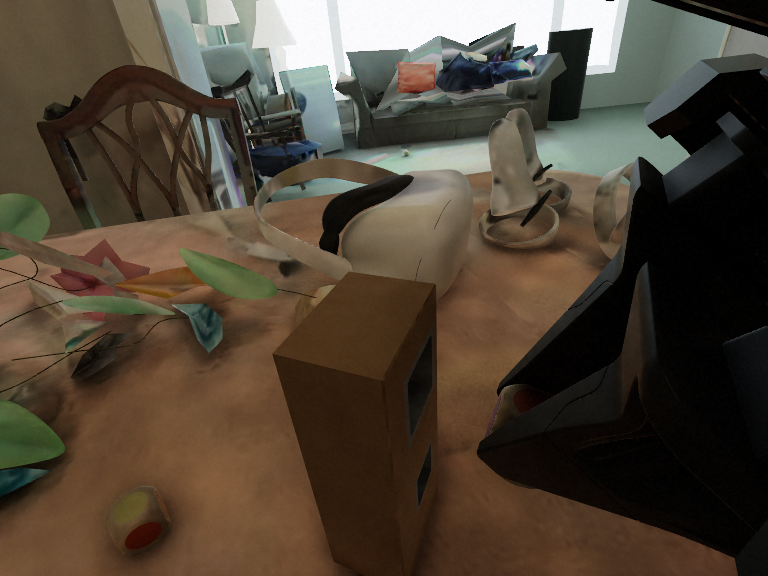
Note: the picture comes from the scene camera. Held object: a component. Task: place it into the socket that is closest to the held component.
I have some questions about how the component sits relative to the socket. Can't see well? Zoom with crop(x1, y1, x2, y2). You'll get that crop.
crop(300, 280, 520, 500)
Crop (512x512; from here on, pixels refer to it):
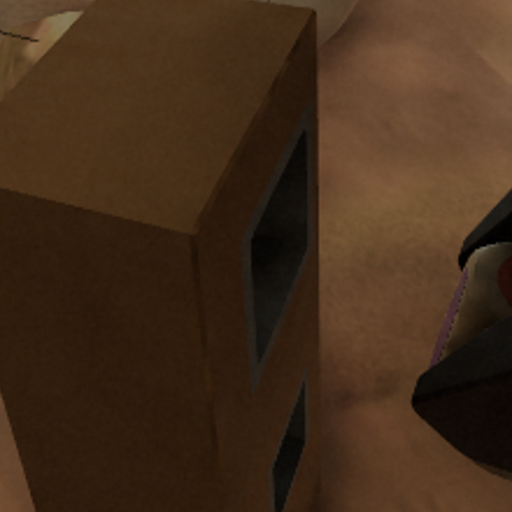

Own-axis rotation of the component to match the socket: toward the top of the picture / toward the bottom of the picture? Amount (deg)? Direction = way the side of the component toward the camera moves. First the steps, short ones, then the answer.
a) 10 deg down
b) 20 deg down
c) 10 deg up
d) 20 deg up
Across its leading end, its midline runs from (423, 379) to (473, 261)
Matched to the socket, that would run from (425, 369) to (470, 271)
So it's rolled about 10° toward the top of the picture
=> a

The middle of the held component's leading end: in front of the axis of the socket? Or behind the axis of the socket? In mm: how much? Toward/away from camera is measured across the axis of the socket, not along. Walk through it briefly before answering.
Leading end at (447, 323), socket at (282, 243)
Gap along the axis ≈ 26.5 mm
Pushed straight in, it lands at (254, 274)
Its miss has a component of 20.8 px toward the viewer
Scale that way ≈ 1.66 px/mm
Offset = 20.8 / 1.66 = 12.5 mm
=> In front, 12.5 mm

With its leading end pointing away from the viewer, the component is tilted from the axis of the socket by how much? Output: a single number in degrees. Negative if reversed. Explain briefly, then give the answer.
If it were straight, the component would be seen about 87° from end-on
It's seen about 94° from end-on
Its back end leans 94 - 87 = 7° away from the viewer, so its leading end points toward the viewer
=> -7

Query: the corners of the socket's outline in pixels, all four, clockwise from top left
(306, 123), (308, 245), (257, 368), (249, 240)

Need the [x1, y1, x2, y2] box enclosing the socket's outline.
[249, 123, 308, 368]
